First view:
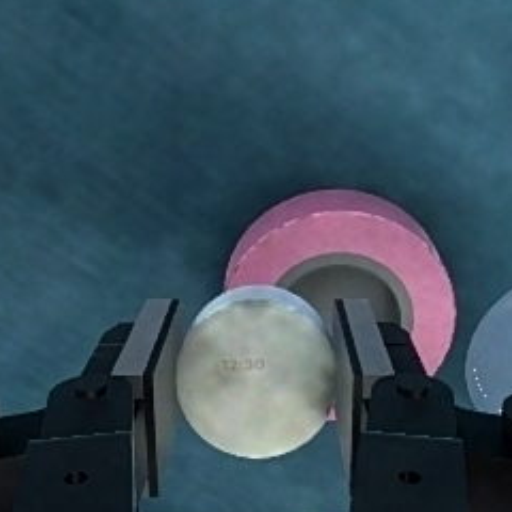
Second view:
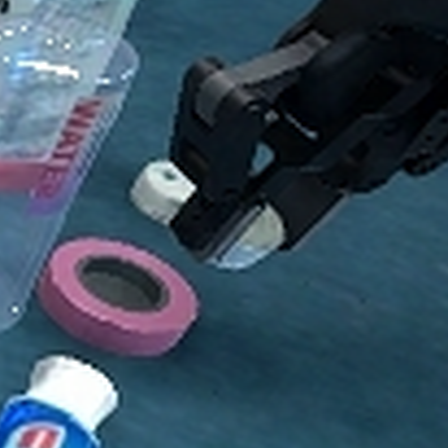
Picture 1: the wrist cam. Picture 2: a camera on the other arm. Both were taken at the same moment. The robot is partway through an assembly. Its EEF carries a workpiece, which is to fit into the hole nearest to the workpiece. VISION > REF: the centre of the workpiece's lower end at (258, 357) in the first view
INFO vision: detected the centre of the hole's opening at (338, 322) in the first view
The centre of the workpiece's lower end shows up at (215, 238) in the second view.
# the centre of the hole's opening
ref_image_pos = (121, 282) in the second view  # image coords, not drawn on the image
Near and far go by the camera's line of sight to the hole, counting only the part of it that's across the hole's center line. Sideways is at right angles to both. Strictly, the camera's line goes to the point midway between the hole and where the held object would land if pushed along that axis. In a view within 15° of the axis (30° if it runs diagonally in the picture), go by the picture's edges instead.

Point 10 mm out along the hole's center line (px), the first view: (340, 341)
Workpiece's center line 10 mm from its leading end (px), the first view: (257, 370)
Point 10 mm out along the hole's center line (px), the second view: (130, 268)
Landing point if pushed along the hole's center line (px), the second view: (176, 294)
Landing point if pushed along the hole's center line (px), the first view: (262, 282)
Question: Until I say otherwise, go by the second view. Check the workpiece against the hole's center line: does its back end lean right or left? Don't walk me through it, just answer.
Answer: Right
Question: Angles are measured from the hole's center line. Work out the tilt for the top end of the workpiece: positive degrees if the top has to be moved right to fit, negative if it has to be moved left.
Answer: -13°
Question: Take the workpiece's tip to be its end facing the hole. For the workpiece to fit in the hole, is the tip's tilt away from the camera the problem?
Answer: Yes
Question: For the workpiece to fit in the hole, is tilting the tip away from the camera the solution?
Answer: No
